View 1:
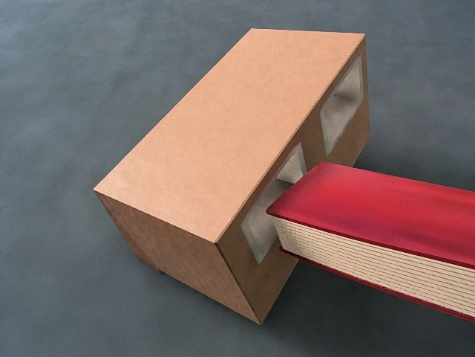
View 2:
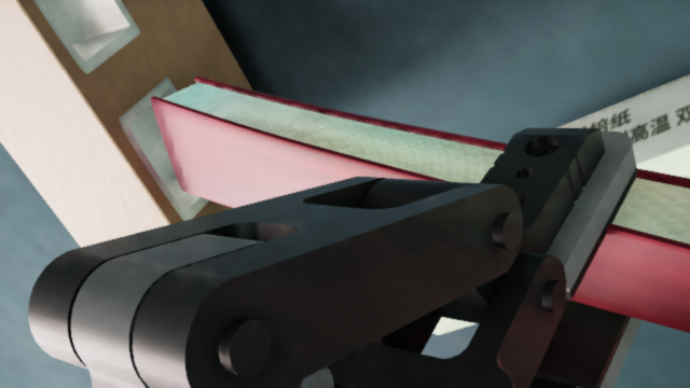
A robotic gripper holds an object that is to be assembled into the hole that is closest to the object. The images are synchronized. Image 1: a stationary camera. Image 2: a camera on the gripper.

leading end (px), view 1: (301, 204)
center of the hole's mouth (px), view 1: (279, 201)
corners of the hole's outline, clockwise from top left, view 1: (296, 148), (305, 187), (262, 255), (246, 219)
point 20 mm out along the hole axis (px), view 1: (330, 218)
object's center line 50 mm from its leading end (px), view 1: (443, 243)
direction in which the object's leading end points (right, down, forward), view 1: [-0.65, -0.16, 0.74]
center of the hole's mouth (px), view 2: (177, 151)
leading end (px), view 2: (189, 134)
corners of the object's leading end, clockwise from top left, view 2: (148, 98), (198, 75), (227, 166), (180, 191)
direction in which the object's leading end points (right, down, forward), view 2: [-0.67, -0.17, 0.72]
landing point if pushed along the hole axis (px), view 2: (177, 136)
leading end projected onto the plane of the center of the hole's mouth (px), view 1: (286, 199)
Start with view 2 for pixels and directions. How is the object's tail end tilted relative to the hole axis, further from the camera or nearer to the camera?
nearer
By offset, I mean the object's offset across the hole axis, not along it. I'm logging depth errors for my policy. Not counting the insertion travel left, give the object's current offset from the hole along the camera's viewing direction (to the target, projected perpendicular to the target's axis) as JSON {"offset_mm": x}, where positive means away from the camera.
{"offset_mm": 1.1}
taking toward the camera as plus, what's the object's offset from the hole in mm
-1.1 mm
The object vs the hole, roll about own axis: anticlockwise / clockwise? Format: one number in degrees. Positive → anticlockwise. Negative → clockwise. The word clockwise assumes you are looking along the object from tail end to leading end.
-11
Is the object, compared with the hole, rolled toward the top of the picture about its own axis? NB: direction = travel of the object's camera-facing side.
yes
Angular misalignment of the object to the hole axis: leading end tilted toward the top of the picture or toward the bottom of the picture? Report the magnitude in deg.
up, 12°
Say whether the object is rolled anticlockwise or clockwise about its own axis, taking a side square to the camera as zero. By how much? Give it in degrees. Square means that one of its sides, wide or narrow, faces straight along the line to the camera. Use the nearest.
anticlockwise, 35°
